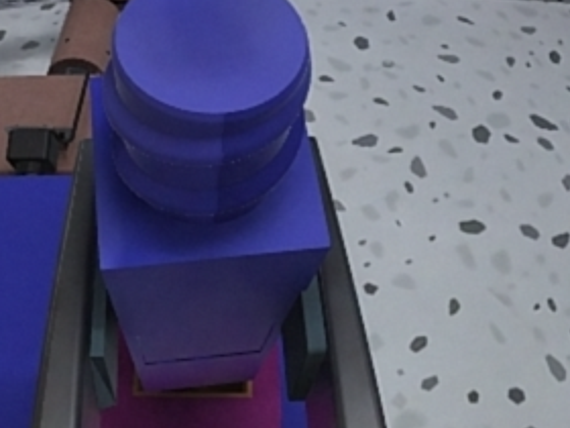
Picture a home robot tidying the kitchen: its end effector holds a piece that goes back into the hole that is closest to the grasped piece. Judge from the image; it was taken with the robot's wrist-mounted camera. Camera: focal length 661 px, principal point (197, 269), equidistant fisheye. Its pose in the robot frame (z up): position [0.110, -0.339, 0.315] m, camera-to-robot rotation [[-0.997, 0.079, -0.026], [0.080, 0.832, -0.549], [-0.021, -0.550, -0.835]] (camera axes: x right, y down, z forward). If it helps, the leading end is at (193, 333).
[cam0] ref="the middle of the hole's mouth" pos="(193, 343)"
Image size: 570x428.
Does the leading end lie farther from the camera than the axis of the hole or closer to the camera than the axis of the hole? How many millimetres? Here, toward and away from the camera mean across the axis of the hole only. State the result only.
Closer, 0.2 mm
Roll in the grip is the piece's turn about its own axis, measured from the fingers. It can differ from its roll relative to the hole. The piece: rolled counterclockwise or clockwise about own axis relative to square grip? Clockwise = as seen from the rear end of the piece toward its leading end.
Counterclockwise
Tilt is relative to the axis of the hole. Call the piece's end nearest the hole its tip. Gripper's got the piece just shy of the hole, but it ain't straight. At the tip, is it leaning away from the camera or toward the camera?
Away
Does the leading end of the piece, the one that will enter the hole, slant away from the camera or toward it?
away
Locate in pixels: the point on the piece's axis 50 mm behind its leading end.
(196, 275)
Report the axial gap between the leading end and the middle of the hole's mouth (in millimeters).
6.2 mm
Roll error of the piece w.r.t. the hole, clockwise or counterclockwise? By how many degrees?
Counterclockwise, 7.8°
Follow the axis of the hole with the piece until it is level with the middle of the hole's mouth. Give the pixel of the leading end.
(193, 343)
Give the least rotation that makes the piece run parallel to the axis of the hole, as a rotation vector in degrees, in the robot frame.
[14, 1, 0]
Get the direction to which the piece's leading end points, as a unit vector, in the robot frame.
[0.02, -0.24, -0.97]
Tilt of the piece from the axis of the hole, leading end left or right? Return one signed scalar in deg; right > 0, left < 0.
-1.6
